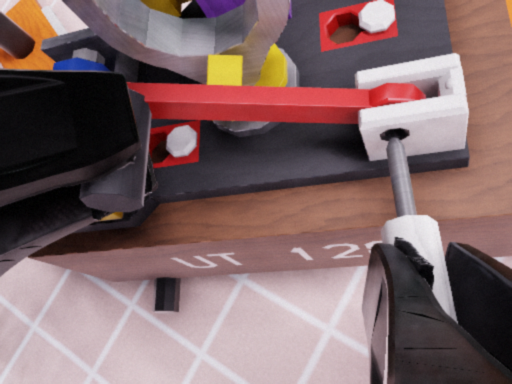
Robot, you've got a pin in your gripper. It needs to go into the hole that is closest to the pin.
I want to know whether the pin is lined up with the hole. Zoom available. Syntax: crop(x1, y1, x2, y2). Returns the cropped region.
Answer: crop(320, 110, 460, 250)
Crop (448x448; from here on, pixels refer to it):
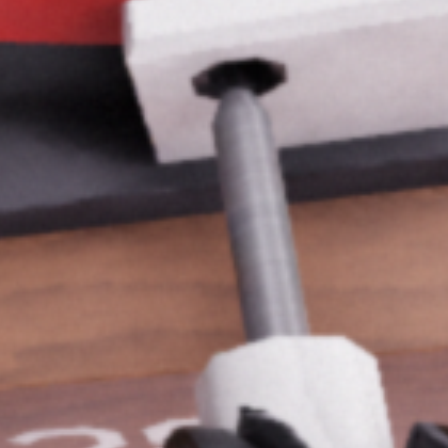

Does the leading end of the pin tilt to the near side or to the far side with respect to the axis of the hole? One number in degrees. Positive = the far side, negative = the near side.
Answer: 6

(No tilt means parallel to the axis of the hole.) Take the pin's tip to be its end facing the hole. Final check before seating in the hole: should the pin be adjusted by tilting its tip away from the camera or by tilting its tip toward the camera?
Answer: It should be adjusted by tilting its tip 6° toward the camera.

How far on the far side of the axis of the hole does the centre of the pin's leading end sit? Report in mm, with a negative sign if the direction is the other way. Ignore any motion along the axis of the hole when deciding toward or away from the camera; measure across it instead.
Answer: 0.2

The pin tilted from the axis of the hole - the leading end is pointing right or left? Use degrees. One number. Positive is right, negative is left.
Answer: -3

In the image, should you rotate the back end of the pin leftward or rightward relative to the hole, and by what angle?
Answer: Leftward, 3°
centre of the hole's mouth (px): [238, 79]
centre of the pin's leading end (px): [236, 94]
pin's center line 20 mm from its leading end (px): [271, 299]
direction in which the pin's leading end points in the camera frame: [-0.01, -0.89, 0.46]
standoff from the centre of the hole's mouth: 1.3 mm
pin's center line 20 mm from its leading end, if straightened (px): [259, 310]
